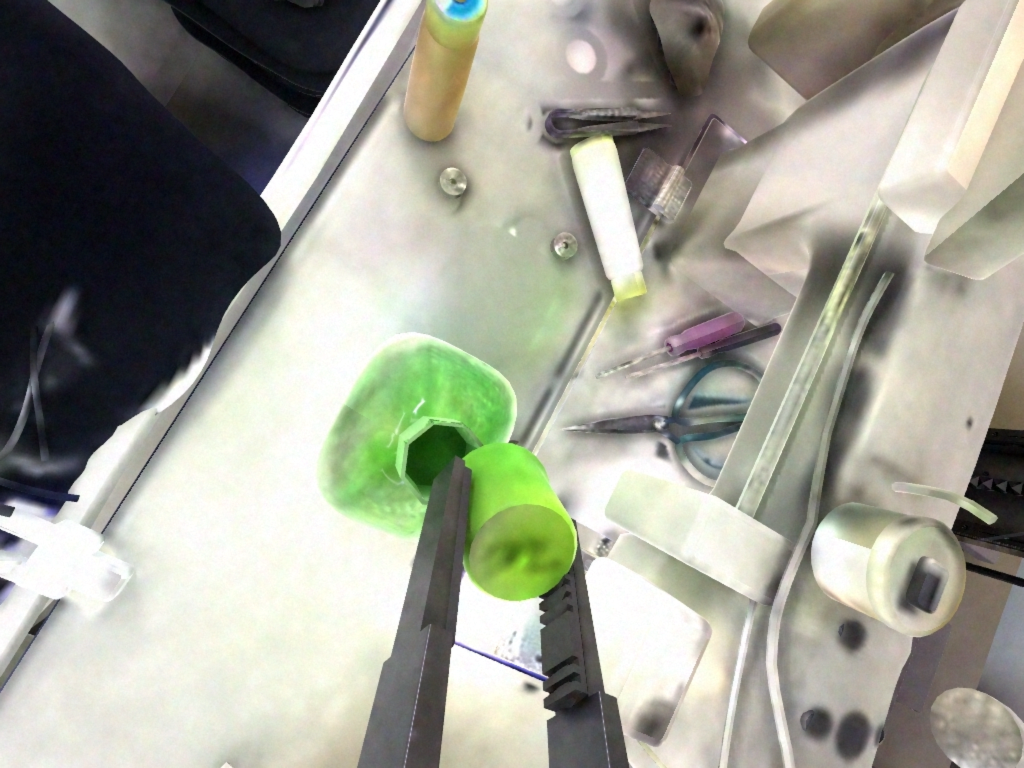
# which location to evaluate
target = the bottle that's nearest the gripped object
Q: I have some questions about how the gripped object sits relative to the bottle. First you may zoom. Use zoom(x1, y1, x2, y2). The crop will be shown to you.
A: zoom(350, 310, 630, 590)
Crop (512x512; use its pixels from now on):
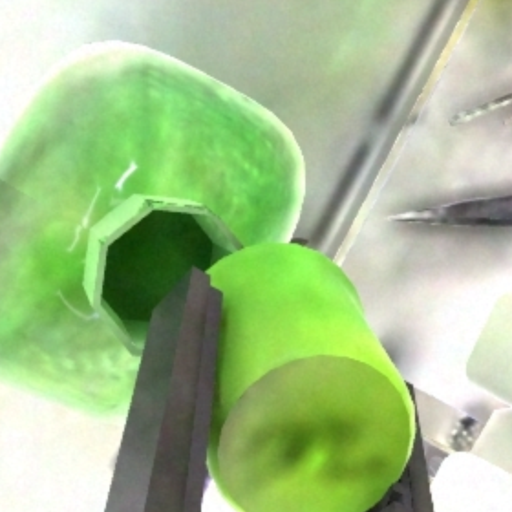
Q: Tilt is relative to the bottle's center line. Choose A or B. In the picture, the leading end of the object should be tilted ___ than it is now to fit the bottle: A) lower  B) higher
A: A
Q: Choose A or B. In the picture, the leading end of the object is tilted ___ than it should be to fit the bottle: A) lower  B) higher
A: B
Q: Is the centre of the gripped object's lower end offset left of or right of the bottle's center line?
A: right
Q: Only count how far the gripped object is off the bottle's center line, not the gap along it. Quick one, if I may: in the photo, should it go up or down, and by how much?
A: Up, 9.8 mm
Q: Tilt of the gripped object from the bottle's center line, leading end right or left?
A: right
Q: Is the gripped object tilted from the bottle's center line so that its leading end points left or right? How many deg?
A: right, 2 degrees
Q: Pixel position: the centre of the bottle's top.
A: [174, 280]
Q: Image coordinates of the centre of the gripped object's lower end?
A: [269, 334]
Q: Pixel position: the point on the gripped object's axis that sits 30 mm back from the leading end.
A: [309, 420]
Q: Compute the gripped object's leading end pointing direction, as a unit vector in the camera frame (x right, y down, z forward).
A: [-0.24, -0.24, 0.94]
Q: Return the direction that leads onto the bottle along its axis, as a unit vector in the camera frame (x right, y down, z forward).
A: [-0.29, 0.00, 0.96]
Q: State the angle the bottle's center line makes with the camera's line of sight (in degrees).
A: 13 degrees
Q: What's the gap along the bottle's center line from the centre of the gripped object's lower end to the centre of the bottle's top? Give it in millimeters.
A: Unclear from nearly end-on: probably 3 to 21 mm. A look from the side would settle it.
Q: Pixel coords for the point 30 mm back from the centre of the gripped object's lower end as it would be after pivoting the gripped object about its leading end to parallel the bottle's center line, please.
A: [319, 374]
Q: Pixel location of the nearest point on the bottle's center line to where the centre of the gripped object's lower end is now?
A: [179, 286]
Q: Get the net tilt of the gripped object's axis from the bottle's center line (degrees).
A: 14 degrees
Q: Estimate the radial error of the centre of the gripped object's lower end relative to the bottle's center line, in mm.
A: 19.4 mm
